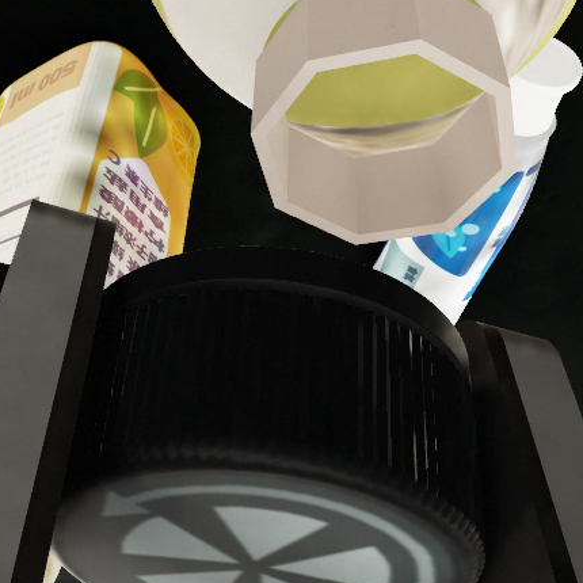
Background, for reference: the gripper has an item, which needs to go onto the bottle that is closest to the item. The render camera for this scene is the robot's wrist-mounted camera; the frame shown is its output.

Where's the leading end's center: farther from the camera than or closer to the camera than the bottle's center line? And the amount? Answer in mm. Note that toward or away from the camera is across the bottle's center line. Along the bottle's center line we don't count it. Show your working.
Leading end at (268, 370), bottle at (385, 153)
Gap along the axis ≈ 23.7 mm
Pushed straight on, it lands at (277, 178)
Its miss has a component of 23.0 px farther from the camera
Scale that way ≈ 7.74 px/mm
Offset = 23.0 / 7.74 = 3.0 mm
Answer: farther, 3.0 mm
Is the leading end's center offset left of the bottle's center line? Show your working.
Leading end at (268, 370), bottle at (385, 153)
Gap along the axis ≈ 23.7 mm
Pushed straight on, it lands at (277, 178)
Its miss has a component of 108.0 px left
Scale that way ≈ 10.29 px/mm
Offset = 108.0 / 10.29 = 10.5 mm
Answer: yes
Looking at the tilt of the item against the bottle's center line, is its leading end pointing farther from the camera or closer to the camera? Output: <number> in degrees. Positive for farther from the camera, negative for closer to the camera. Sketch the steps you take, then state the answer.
Leading end at (268, 370)
10 mm back along its center line: (259, 484)
If it were straight, that would be at (263, 480)
The difference has a component of 4.9 px farther from the camera
At about 7.18 px/mm, that's 4.9 / 7.18 = 0.7 mm
Its back end leans asin(0.7 / 10) = 4° that way, so its leading end points closer to the camera
Answer: -4
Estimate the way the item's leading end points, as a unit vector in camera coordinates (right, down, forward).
[0.11, -0.73, 0.67]
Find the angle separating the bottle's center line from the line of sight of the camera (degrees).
40°
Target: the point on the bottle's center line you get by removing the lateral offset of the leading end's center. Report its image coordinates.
(401, 348)
